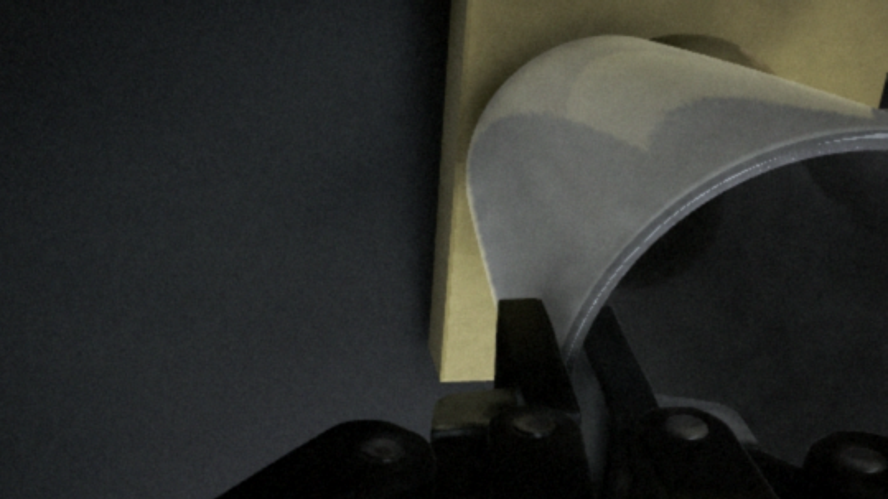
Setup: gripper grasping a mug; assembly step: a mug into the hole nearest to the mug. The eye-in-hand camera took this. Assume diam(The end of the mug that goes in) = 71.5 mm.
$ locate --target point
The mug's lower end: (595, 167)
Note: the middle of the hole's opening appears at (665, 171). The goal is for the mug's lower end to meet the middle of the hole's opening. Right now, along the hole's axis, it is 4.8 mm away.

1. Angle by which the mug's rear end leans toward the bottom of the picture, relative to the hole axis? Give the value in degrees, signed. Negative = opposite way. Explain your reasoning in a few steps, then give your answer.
Leading end at (595, 167)
50 mm back along its center line: (656, 232)
If it were straight, that would be at (663, 243)
The difference has a component of 11.2 px toward the top of the picture
At about 4.28 px/mm, that's 11.2 / 4.28 = 2.6 mm
Its rear end leans asin(2.6 / 50) = 3° that way, so its leading end points toward the bottom of the picture
=> -3
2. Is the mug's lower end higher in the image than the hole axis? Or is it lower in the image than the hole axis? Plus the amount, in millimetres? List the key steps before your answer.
Leading end at (595, 167), hole at (665, 171)
Gap along the axis ≈ 4.8 mm
Pushed straight in, it lands at (590, 161)
Its miss has a component of 12.3 px toward the top of the picture
Scale that way ≈ 3.61 px/mm
Offset = 12.3 / 3.61 = 3.4 mm
=> 3.4 mm higher
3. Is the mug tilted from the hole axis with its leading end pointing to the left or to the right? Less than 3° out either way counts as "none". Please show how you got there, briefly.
Leading end at (595, 167)
50 mm back along its center line: (656, 232)
If it were straight, that would be at (663, 243)
The difference has a component of 8.4 px to the left
At about 4.47 px/mm, that's 8.4 / 4.47 = 1.9 mm
Its rear end leans asin(1.9 / 50) = 2° that way, so its leading end points to the right
=> none
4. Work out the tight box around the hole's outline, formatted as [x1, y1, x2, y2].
[531, 33, 799, 293]
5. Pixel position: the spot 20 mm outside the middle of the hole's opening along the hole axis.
(694, 198)
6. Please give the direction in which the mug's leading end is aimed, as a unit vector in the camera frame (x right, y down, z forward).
[-0.06, -0.39, 0.92]
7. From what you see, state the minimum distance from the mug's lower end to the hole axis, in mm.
21.2
